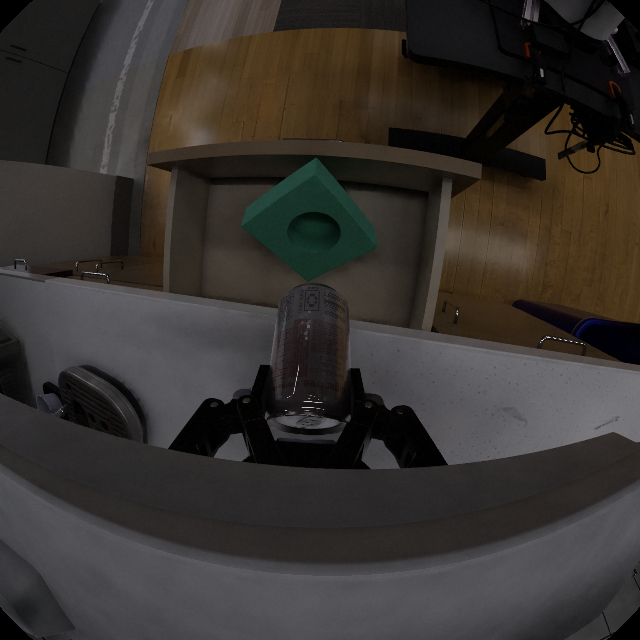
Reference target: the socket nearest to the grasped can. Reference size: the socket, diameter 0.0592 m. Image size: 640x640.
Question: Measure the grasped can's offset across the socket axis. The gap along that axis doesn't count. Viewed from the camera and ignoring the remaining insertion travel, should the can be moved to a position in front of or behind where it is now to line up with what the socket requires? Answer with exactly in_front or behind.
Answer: behind

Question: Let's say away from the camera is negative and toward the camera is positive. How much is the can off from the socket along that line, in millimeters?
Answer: +15.1 mm

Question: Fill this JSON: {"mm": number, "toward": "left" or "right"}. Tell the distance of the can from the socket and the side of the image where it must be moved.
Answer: {"mm": 3.1, "toward": "left"}
